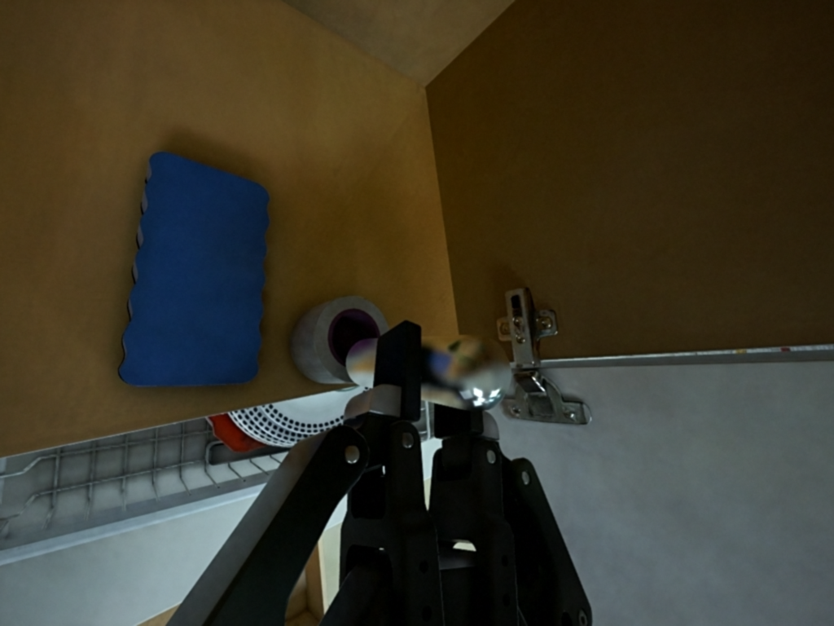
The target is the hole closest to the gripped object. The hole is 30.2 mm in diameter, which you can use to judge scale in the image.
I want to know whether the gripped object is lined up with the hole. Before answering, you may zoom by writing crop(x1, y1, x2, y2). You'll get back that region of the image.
crop(280, 260, 530, 510)
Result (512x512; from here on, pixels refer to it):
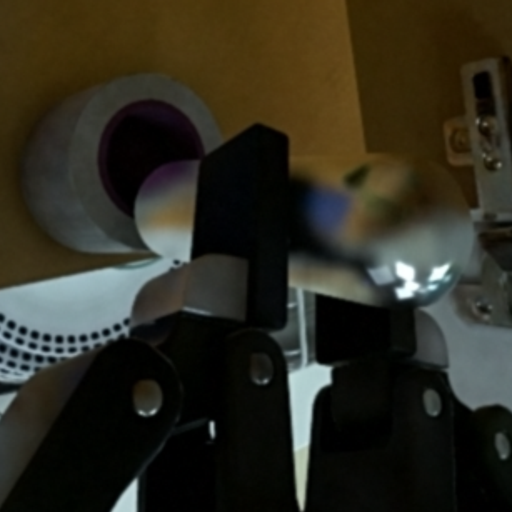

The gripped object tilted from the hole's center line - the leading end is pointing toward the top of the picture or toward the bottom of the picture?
up

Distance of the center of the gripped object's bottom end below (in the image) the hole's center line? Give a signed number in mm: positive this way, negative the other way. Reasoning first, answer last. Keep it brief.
Leading end at [177, 209], hole at [154, 160]
Gap along the axis ≈ 10.1 mm
Pushed straight in, it lands at [157, 211]
Its miss has a component of 50.6 px toward the bottom of the picture
Scale that way ≈ 3.57 px/mm
Offset = 50.6 / 3.57 = 14.2 mm
=> 14.2

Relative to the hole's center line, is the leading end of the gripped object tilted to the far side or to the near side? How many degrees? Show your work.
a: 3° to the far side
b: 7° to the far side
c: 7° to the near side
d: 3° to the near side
If it were straight, the gripped object would be seen about 33° from end-on
It's seen about 26° from end-on
Its tail end leans 33 - 26 = 7° to the near side, so its leading end points to the far side
=> b
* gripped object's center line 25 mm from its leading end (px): [224, 213]
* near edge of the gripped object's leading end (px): [132, 216]
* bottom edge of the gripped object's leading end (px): [182, 257]
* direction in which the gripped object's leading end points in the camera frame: [-0.57, 0.08, 0.82]
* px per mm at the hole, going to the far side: 3.1
